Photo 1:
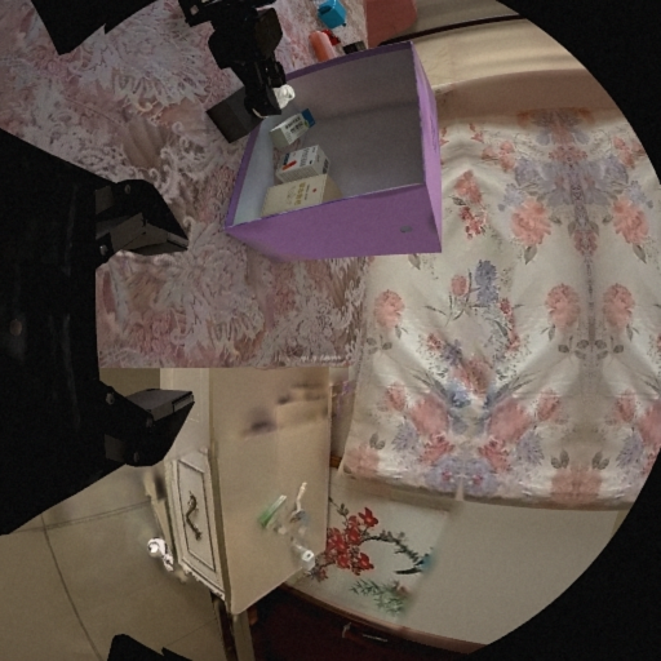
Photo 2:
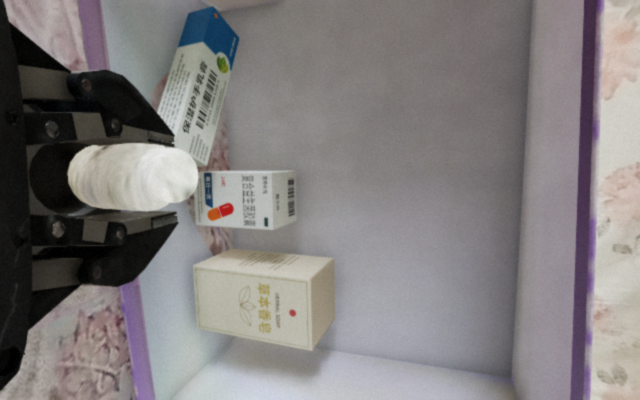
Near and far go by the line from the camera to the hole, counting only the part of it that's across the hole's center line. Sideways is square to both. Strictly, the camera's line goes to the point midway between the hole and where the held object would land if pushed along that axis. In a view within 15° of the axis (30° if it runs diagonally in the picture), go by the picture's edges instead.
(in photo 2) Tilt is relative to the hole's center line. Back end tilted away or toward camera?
toward
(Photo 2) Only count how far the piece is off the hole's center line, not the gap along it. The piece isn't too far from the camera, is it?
Yes, it is.
